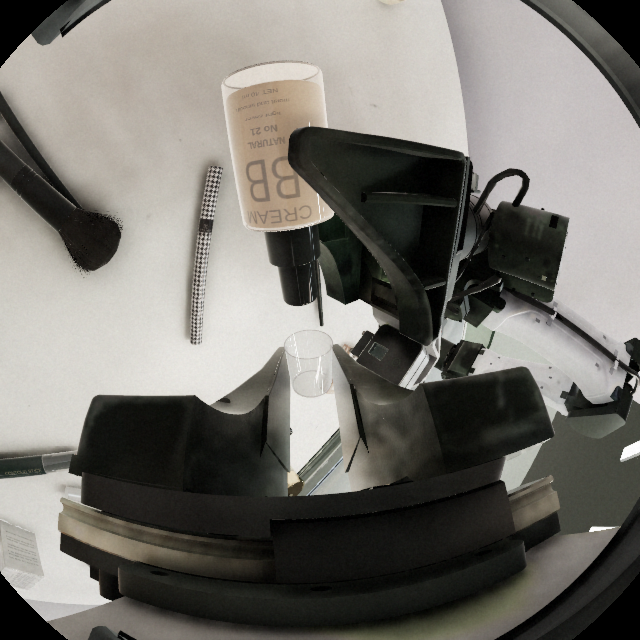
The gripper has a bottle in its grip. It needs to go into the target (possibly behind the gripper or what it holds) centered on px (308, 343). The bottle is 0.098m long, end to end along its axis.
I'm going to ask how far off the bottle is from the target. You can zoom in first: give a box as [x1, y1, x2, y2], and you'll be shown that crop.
[180, 210, 400, 430]
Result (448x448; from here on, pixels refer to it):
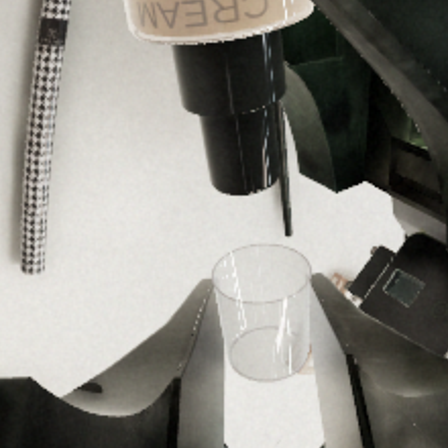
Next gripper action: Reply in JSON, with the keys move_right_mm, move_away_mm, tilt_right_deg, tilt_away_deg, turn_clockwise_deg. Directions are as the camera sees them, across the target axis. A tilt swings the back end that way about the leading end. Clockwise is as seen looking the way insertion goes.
{"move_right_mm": 1.8, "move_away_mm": -13.0, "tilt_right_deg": 3, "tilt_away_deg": 3, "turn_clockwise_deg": 0}
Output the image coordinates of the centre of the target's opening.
(261, 271)
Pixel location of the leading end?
(245, 179)
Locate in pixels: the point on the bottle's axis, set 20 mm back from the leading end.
(233, 98)
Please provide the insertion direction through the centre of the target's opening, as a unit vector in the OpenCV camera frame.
[0.04, 0.85, 0.53]
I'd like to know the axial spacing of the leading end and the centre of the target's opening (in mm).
16.6 mm
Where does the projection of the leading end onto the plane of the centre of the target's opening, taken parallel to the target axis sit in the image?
(251, 240)
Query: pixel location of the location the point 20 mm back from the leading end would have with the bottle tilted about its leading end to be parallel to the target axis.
(239, 96)
